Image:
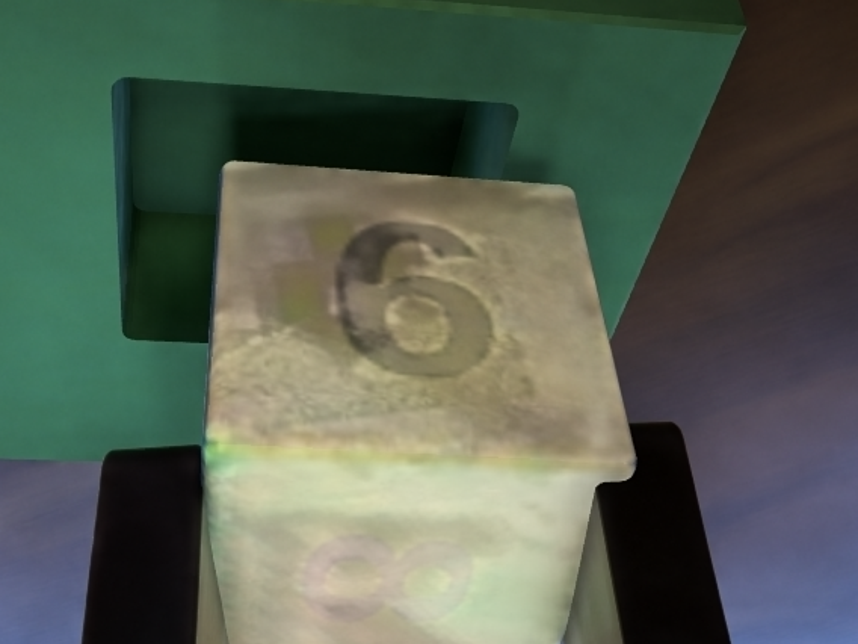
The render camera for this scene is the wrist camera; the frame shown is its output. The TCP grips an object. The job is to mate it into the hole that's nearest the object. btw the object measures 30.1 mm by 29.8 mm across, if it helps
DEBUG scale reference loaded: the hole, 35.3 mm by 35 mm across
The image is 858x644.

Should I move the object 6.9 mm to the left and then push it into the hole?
Not yet. Swing the object's tail end 7° away from the viewer, pivoting on its leading end. Then make that move, and push it straight in.

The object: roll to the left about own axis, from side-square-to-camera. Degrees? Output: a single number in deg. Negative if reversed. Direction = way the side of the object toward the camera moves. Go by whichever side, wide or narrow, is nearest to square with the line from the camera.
-9

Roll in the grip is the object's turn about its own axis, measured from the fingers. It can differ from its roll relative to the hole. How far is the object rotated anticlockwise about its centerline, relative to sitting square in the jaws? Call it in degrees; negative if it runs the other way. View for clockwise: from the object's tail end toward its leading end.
-7
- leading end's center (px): (379, 299)
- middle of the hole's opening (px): (303, 233)
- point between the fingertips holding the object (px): (393, 497)
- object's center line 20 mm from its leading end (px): (388, 467)
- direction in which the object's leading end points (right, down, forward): [-0.04, -0.75, 0.66]
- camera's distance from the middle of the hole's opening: 12.5 cm
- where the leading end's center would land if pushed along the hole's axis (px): (374, 223)
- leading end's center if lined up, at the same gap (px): (304, 308)
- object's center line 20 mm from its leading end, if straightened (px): (390, 484)
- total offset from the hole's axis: 7.0 mm
